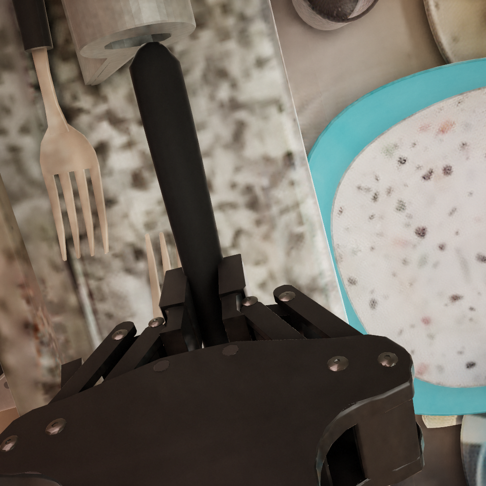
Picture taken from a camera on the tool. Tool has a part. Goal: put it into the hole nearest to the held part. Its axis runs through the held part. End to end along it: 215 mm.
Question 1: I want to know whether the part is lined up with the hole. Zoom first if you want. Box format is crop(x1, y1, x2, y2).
crop(70, 0, 340, 270)
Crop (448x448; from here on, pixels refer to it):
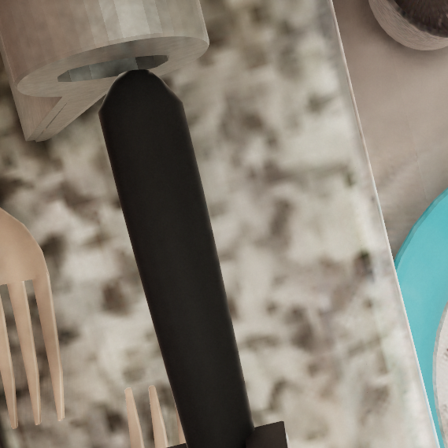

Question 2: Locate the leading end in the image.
(133, 79)

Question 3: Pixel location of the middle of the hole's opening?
(114, 68)

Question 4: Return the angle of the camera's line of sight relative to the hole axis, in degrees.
78.1 degrees

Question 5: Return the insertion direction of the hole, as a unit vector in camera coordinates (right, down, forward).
[-0.24, -0.96, -0.16]

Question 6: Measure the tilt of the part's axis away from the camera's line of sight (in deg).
65.3 degrees

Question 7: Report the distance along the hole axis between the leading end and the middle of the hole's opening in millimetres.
1.8 mm

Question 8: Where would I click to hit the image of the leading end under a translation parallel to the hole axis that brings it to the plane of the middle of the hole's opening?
(131, 69)

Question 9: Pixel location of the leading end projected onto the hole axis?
(116, 78)

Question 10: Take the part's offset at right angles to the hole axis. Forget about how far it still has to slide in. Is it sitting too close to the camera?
No

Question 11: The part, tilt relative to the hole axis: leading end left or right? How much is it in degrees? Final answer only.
Right, 1.0 degrees

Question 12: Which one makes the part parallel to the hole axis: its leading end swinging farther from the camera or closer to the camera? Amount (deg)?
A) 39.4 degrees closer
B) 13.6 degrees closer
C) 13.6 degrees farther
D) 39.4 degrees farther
B

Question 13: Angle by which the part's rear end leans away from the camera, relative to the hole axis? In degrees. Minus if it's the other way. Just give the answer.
-13.6
